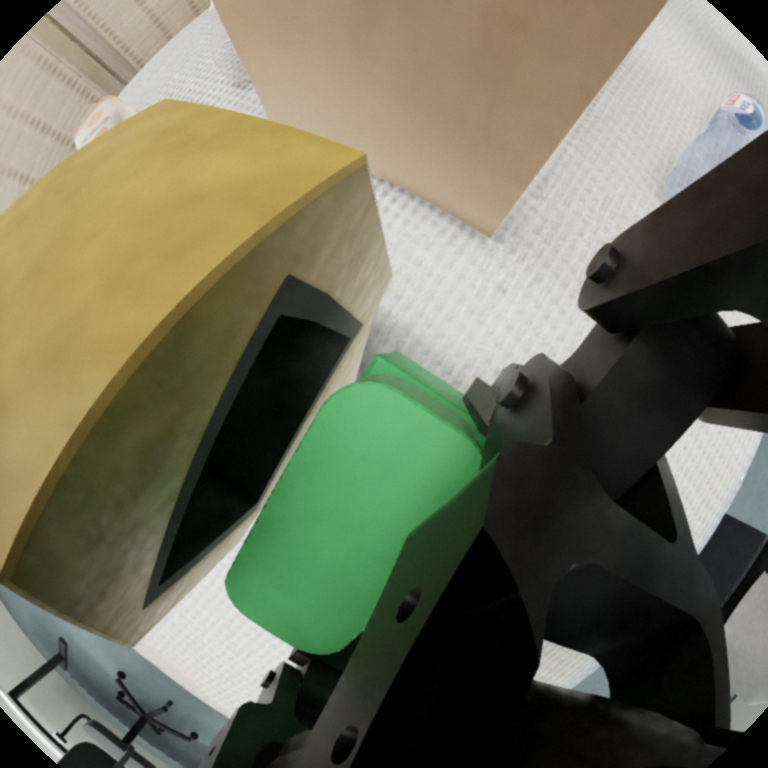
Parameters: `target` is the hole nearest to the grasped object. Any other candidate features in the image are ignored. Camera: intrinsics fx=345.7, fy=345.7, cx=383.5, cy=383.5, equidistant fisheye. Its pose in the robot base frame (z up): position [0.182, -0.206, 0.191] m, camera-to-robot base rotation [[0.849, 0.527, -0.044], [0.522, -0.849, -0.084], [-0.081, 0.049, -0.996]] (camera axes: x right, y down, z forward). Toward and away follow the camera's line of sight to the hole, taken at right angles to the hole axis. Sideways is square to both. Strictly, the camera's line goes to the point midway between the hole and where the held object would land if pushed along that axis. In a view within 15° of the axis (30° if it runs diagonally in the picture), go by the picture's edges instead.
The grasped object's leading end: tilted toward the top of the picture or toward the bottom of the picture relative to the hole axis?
up
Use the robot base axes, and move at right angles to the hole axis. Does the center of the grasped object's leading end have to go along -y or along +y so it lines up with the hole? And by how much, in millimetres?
-y, 2.5 mm
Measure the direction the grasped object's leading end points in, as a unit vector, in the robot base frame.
[-1.00, 0.02, -0.02]
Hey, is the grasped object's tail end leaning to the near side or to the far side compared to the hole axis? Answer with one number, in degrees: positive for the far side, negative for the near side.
-1
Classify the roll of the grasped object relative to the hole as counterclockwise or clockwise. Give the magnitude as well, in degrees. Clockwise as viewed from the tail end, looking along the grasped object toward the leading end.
counterclockwise, 5 deg
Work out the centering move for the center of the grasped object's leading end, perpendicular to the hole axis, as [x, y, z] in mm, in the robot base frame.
[0.0, -2.5, 4.8]
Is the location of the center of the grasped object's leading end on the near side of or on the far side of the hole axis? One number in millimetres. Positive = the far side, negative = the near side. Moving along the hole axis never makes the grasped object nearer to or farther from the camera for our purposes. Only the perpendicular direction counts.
3.4
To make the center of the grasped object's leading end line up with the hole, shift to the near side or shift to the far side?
near side
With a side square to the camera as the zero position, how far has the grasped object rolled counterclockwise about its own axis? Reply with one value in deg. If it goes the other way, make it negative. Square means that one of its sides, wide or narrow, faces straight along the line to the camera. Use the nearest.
27
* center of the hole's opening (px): [262, 446]
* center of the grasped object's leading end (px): [313, 460]
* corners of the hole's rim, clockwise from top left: [284, 307], [350, 338], [257, 503], [157, 589]
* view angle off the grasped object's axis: 84 deg
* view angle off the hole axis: 76 deg
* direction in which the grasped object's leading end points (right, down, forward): [-0.84, -0.55, 0.06]
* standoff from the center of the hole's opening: 11.5 mm
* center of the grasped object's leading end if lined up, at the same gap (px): [302, 474]
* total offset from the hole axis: 5.4 mm
